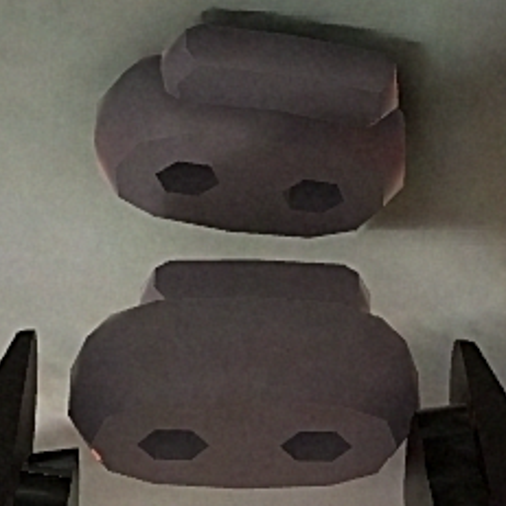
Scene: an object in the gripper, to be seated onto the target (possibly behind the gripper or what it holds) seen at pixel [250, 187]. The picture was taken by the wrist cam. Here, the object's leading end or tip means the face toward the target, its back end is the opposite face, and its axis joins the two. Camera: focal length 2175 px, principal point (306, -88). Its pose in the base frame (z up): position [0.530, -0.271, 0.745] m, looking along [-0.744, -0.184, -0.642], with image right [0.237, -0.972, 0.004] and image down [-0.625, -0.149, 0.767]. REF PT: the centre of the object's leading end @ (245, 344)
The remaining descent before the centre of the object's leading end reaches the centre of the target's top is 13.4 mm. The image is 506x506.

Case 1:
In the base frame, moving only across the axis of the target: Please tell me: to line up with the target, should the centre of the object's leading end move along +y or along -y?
-y

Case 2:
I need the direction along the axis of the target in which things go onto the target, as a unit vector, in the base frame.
[0.00, 0.00, -1.00]

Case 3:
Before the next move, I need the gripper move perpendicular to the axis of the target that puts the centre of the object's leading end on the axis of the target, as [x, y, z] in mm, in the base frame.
[-1.9, -0.6, 0.0]

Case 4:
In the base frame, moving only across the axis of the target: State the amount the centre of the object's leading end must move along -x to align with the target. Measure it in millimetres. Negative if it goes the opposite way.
1.9

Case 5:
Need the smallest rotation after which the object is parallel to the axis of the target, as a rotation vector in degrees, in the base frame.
[0, -1, 0]

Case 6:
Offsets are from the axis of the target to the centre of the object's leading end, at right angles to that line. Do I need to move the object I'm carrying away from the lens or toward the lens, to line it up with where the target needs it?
I need to move it away from the lens.

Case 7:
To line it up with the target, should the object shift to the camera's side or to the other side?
the other side

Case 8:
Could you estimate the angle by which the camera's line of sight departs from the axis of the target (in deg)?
57°

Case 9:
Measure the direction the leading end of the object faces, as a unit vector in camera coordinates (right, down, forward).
[-0.01, -0.76, 0.65]

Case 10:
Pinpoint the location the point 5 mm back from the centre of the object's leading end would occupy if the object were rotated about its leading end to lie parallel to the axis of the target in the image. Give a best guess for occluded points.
(244, 414)

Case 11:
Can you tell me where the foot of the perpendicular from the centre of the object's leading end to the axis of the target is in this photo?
(247, 359)

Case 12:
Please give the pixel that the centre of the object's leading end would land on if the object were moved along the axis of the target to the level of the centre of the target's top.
(248, 171)
